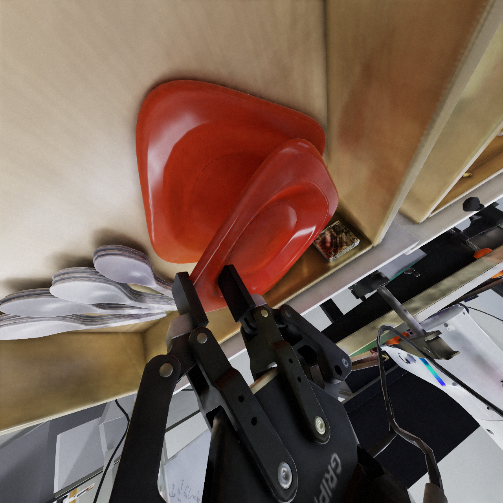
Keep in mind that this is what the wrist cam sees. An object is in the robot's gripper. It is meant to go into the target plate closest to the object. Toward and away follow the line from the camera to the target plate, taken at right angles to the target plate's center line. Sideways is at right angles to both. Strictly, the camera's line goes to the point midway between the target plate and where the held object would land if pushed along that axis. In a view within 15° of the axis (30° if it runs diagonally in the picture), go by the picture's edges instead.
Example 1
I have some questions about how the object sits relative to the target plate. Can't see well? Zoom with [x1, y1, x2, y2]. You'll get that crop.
[100, 90, 390, 380]
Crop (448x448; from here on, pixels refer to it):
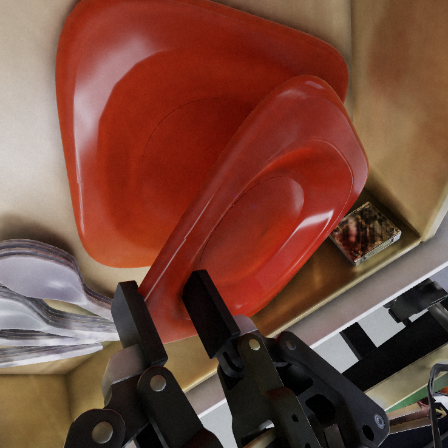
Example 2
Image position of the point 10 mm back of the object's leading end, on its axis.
(265, 244)
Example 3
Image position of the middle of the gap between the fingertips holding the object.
(159, 287)
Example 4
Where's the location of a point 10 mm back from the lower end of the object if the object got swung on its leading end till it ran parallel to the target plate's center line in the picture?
(262, 245)
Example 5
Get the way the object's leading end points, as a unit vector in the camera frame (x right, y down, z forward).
[-0.61, -0.64, 0.46]
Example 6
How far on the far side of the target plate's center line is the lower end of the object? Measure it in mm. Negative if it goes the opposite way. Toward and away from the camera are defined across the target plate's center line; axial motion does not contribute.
21.5
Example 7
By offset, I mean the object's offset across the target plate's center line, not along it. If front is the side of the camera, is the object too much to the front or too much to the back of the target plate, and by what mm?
Too much to the back, 21.5 mm.
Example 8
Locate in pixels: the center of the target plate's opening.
(216, 180)
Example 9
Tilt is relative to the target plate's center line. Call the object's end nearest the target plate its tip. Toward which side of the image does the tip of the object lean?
Left
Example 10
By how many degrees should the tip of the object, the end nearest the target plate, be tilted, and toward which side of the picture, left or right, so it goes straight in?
11° to the right
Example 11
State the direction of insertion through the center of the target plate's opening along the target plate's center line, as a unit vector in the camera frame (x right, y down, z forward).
[-0.43, -0.73, 0.53]
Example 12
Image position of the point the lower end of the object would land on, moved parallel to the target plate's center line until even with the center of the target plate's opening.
(231, 198)
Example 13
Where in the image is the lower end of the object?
(254, 234)
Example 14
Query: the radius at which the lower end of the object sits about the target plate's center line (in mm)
21.5
